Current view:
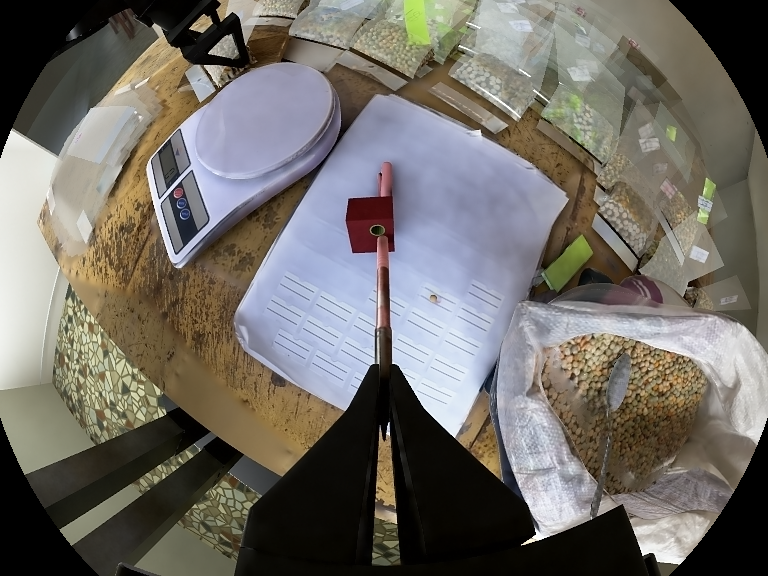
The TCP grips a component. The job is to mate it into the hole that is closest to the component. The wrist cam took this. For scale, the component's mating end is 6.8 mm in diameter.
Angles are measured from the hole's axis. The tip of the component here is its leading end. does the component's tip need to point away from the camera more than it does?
no
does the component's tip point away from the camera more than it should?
yes
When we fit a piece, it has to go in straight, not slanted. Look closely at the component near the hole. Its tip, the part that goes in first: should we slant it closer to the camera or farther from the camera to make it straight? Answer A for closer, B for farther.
A
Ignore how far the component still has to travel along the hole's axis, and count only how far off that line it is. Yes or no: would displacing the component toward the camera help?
Yes
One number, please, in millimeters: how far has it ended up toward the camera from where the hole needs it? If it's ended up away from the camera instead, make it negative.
-6.3 mm
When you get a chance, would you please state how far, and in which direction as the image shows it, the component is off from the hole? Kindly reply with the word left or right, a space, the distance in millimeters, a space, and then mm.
right 3.5 mm
